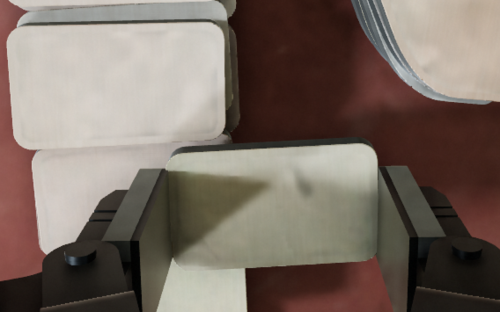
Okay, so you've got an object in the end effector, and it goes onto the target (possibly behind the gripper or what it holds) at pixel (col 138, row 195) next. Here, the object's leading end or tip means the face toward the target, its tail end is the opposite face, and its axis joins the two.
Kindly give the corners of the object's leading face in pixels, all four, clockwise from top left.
(167, 147), (374, 135), (377, 250), (176, 262)
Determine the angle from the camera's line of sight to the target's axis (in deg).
24
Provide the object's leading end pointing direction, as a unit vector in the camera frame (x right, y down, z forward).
[-0.03, -0.17, 0.98]
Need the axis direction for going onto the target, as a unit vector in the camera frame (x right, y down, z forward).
[-0.18, -0.19, 0.96]
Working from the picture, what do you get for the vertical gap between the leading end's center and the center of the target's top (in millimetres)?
12.7
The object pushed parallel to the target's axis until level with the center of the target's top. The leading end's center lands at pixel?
(266, 178)
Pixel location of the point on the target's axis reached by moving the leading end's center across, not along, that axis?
(136, 218)
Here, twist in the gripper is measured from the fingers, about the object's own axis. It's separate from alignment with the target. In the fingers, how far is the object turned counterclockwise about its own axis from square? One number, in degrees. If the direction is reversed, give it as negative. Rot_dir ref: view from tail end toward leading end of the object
3
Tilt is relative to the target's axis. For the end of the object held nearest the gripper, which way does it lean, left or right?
left
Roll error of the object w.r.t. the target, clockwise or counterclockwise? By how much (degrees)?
1° counterclockwise
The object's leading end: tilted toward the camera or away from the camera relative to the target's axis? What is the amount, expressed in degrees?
2° away
